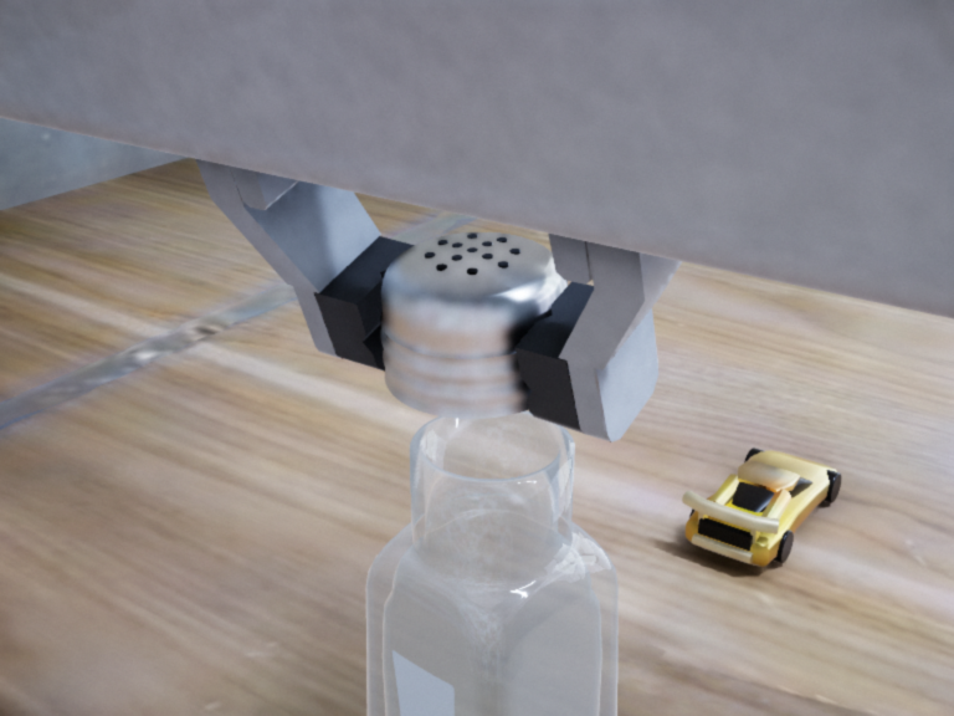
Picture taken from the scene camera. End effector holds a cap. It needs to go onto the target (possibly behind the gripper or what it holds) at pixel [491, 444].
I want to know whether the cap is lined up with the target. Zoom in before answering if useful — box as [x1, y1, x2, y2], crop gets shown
[270, 190, 670, 590]
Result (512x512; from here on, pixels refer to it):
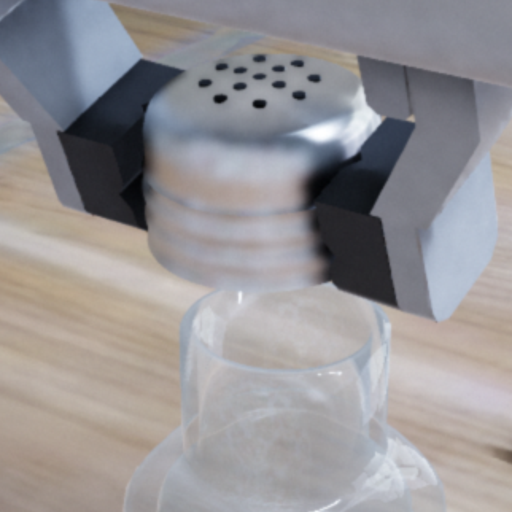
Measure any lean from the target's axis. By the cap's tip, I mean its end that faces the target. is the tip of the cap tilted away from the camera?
yes
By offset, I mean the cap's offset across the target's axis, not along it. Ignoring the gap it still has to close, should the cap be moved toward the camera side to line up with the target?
No
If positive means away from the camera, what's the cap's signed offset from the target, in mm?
-3.2 mm
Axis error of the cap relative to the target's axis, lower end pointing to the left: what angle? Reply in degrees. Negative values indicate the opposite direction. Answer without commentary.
-2.2
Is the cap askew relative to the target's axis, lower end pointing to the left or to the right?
Right
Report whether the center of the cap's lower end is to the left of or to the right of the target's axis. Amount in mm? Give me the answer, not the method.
Left, 2.2 mm
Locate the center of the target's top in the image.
[284, 325]
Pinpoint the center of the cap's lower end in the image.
[267, 229]
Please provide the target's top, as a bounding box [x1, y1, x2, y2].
[179, 277, 390, 379]
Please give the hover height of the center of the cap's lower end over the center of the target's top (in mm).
16.6 mm
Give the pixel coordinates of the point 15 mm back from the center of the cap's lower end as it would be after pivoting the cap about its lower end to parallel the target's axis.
[266, 125]
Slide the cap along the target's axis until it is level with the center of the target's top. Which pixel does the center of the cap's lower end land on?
[268, 336]
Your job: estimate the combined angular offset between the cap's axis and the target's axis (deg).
4.8°
